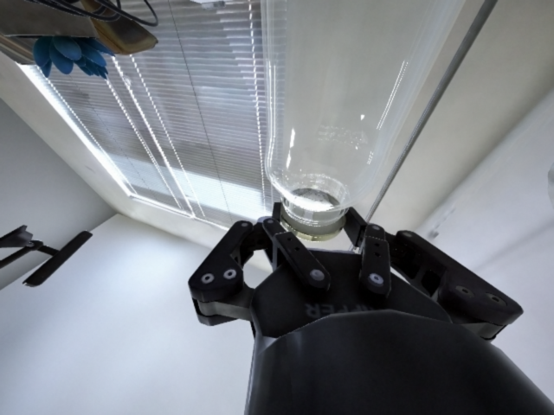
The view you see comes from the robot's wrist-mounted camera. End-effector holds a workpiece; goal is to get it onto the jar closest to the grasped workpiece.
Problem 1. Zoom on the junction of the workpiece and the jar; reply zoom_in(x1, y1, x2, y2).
zoom_in(230, 170, 350, 290)
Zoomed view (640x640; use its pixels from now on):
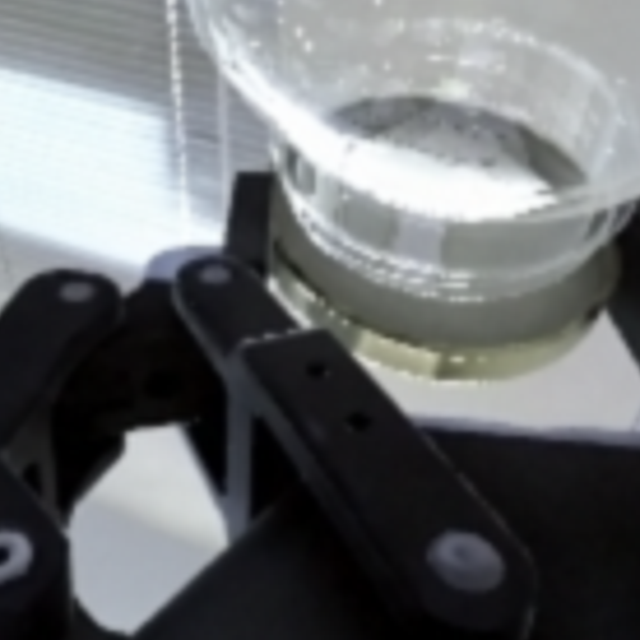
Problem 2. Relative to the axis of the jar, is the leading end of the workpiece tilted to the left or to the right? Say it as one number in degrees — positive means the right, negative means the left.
+4.2
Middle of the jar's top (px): (441, 179)
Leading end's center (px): (440, 204)
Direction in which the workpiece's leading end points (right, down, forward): [0.07, -0.70, -0.71]
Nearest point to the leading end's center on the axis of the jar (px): (437, 203)
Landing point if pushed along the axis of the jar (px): (445, 180)
